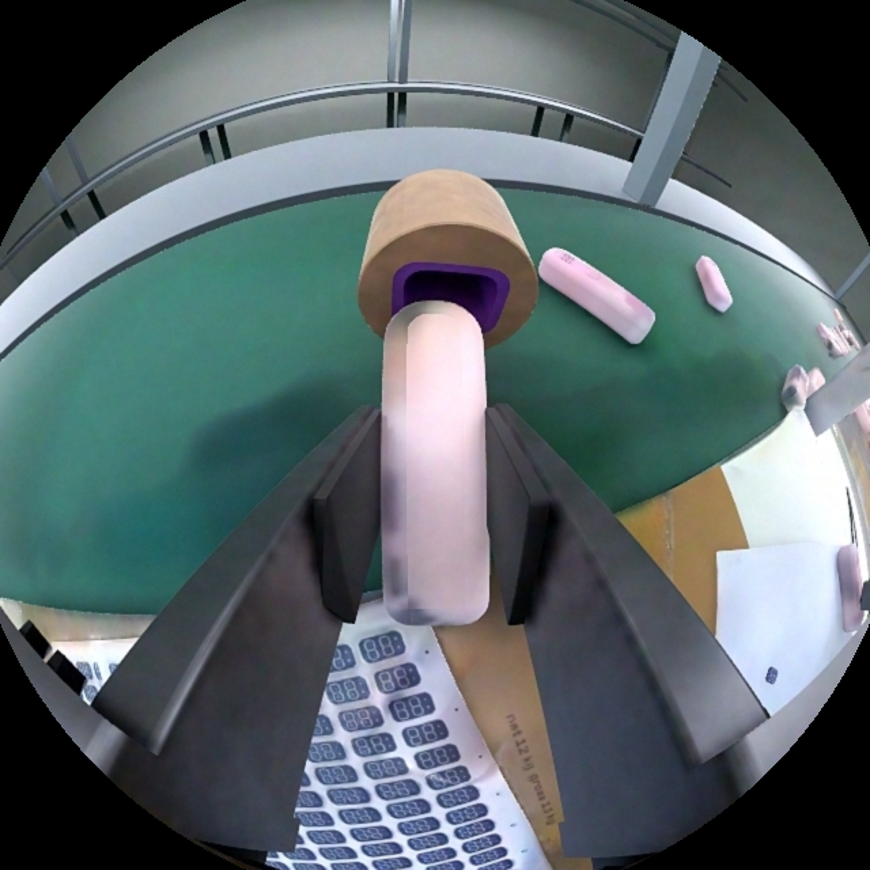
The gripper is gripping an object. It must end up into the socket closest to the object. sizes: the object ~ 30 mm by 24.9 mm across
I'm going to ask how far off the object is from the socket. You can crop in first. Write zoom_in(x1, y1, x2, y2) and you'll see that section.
zoom_in(150, 230, 600, 680)
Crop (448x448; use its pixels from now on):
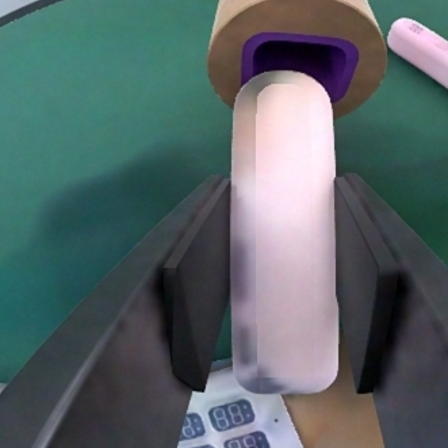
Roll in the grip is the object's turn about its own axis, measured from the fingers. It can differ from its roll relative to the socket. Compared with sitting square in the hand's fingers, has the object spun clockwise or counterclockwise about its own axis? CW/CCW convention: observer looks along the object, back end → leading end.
Clockwise
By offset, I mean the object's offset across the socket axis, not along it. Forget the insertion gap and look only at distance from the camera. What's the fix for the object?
Move it toward the camera.
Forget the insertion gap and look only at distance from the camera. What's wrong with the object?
Too far from the camera.
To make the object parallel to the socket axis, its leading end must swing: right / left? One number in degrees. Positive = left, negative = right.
2
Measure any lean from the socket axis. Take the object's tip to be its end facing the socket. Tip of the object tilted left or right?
Right
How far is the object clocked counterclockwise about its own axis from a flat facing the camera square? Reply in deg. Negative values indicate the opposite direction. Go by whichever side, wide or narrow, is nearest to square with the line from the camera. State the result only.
-1
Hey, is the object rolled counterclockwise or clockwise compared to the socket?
Counterclockwise
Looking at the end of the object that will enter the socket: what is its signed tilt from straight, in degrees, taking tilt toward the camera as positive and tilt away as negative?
16°
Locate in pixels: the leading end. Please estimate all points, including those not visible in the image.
(282, 82)
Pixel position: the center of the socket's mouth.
(298, 72)
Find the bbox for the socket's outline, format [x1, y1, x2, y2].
[251, 40, 346, 99]
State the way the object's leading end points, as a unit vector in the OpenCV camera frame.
[-0.01, -0.99, 0.15]
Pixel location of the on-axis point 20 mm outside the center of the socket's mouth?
(302, 116)
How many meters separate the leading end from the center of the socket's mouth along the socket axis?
0.0030 m
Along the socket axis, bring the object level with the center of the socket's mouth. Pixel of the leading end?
(281, 76)
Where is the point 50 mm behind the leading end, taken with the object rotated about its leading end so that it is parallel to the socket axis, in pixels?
(288, 222)
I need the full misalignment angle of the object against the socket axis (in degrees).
17 deg
